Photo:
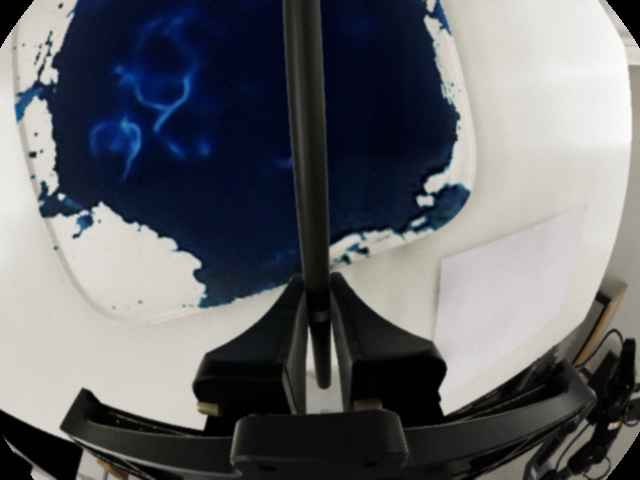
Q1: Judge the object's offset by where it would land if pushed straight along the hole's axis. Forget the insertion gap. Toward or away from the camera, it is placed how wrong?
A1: Too far away from the camera
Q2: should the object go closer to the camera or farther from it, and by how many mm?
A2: closer to the camera, 2.5 mm
